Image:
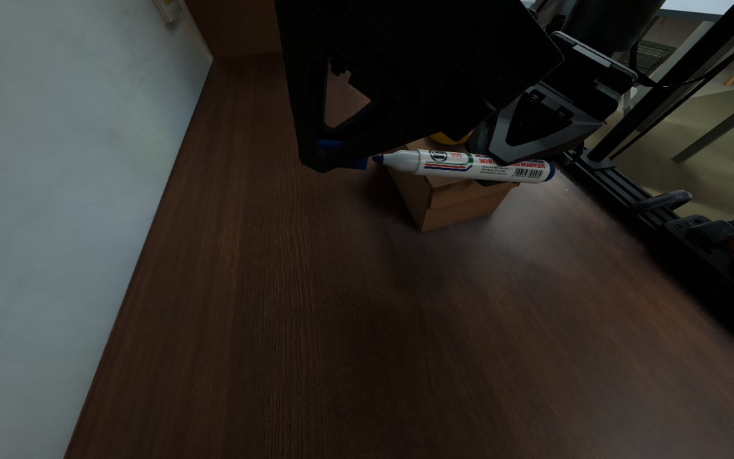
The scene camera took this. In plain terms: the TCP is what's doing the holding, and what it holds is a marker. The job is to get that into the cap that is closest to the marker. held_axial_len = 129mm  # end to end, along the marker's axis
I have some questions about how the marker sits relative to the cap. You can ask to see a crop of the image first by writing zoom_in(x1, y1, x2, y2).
zoom_in(330, 120, 430, 220)
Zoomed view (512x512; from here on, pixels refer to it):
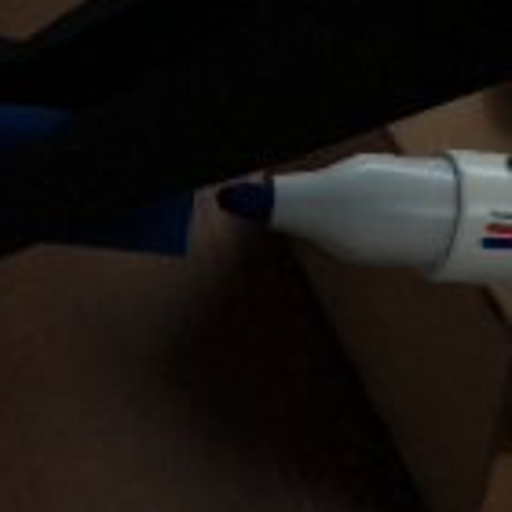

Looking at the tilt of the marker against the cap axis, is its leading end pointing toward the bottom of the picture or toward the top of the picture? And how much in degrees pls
0.6° down

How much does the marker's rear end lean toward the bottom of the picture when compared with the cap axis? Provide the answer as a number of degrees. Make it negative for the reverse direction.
-0.6

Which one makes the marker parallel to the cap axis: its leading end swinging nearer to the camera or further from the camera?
further

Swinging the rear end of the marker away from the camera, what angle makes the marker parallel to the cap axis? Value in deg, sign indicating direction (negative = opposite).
-12.6

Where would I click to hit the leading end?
x=215, y=197

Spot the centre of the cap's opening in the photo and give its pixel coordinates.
x=192, y=190

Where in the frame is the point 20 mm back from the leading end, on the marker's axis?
x=376, y=210

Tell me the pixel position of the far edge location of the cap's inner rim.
x=194, y=190

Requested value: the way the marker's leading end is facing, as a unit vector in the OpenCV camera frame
[-0.98, -0.02, -0.19]

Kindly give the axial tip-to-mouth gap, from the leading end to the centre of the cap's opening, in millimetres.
2.9

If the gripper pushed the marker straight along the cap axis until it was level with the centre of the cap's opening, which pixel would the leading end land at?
x=191, y=195
